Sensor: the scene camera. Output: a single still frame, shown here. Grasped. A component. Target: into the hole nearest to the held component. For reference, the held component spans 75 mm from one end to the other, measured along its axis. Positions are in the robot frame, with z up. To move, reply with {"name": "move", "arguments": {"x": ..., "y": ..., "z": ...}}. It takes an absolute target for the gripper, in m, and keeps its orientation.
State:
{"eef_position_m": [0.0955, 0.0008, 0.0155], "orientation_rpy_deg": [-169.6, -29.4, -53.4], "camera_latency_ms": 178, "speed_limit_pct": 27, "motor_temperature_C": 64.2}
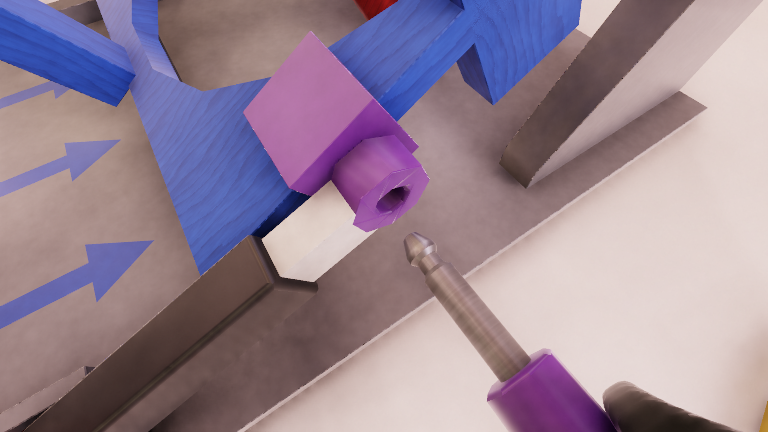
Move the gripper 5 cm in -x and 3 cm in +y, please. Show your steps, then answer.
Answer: Now at [0.0955, 0.0008, 0.0155]
Move by [-0.0500, 0.0300, 0.0000]
x: 0.0955 - 0.0500 = 0.0455
y: 0.0008 + 0.0300 = 0.0308
z: 0.0155 + 0.0000 = 0.0155
Answer: {"name": "move", "arguments": {"x": 0.0455, "y": 0.0308, "z": 0.0155}}
